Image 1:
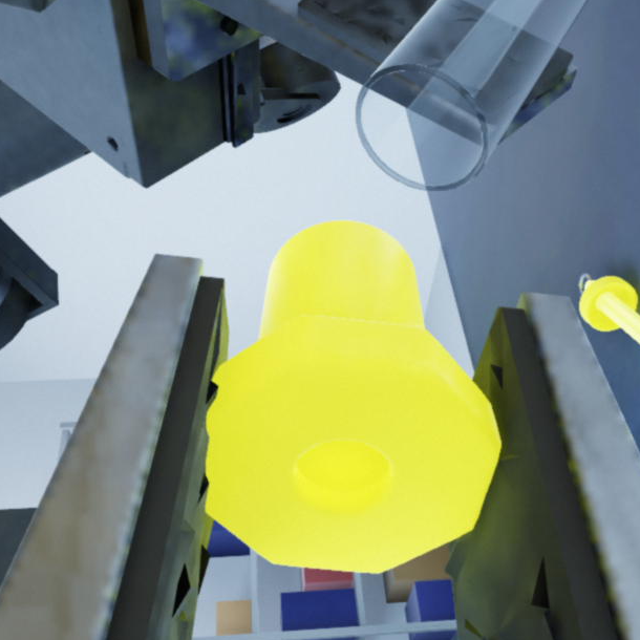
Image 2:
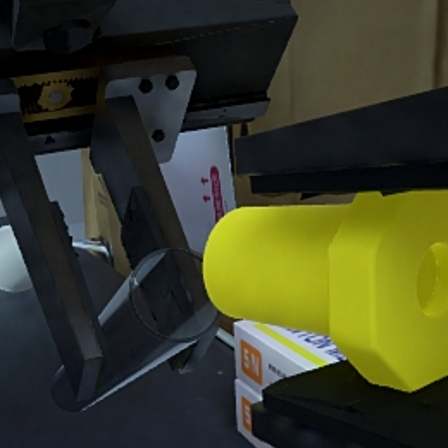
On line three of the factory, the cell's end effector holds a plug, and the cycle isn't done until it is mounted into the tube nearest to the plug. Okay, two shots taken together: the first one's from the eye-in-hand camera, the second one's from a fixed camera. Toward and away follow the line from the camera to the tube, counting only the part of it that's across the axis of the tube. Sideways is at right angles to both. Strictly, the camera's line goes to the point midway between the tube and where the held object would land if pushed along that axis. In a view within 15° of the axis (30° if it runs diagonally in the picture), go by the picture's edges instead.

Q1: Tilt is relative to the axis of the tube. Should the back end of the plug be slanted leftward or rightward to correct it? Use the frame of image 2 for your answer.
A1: It should be slanted leftward.

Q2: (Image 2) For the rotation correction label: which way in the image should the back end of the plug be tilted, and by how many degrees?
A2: Left, 23°

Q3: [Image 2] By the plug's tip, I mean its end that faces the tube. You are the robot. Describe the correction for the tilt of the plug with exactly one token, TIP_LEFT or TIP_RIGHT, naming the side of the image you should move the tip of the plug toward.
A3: TIP_RIGHT

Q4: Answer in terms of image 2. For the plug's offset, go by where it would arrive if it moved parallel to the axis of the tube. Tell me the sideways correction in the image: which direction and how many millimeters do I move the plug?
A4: Left, 1.0 mm

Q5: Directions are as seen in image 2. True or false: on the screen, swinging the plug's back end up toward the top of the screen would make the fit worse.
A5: False

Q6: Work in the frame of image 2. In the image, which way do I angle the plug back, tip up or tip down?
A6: Tip down

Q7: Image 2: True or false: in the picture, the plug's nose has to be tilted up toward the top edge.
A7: False

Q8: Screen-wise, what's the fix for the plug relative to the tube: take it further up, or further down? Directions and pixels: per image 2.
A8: Take it further up on the screen.

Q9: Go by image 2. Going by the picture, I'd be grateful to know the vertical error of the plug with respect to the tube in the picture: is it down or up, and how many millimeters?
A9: Down, 3.2 mm

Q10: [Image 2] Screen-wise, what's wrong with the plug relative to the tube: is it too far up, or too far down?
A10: It's too far down on the screen.
